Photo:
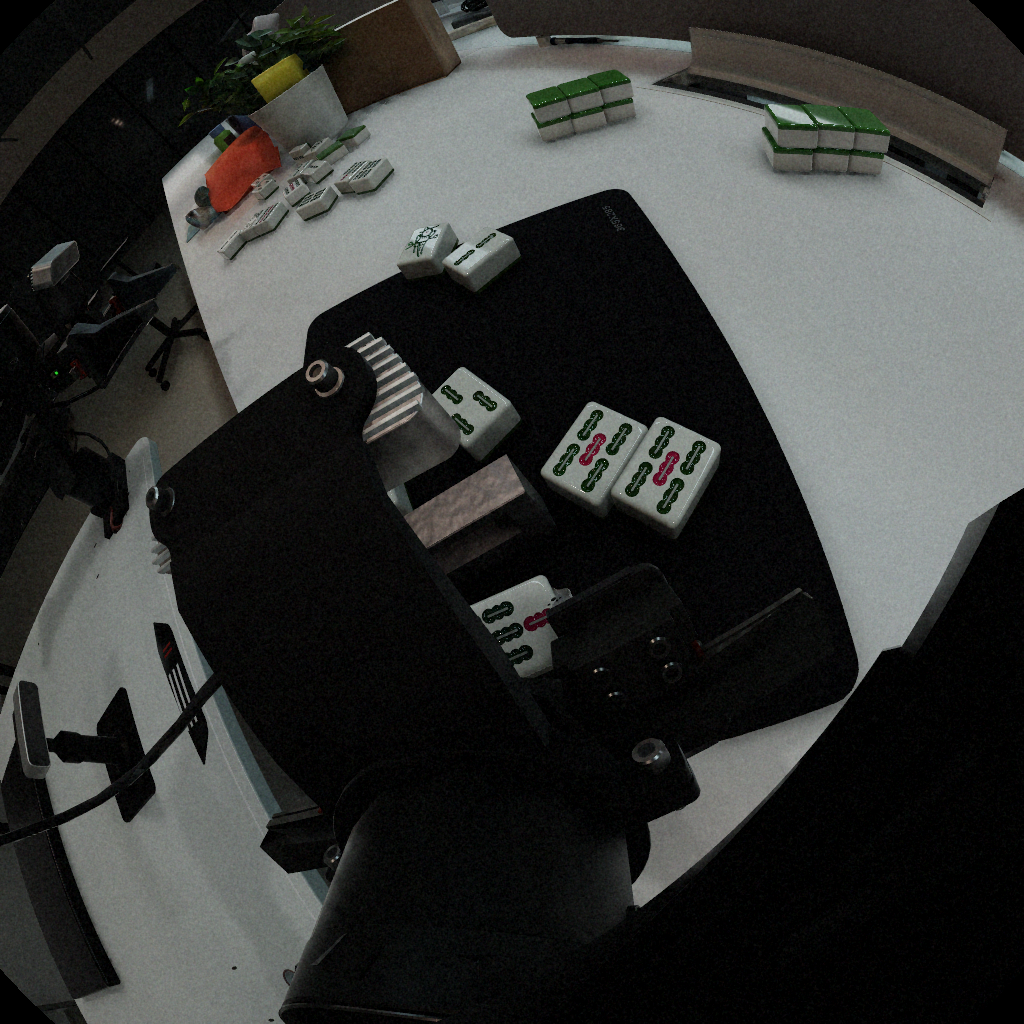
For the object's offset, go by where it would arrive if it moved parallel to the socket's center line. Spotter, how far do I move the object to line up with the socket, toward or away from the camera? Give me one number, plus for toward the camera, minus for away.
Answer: -5.5 mm

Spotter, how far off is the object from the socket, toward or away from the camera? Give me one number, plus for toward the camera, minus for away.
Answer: +5.5 mm

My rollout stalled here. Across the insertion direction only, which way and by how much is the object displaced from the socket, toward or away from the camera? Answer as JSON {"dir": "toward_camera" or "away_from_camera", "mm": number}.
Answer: {"dir": "toward_camera", "mm": 5.5}
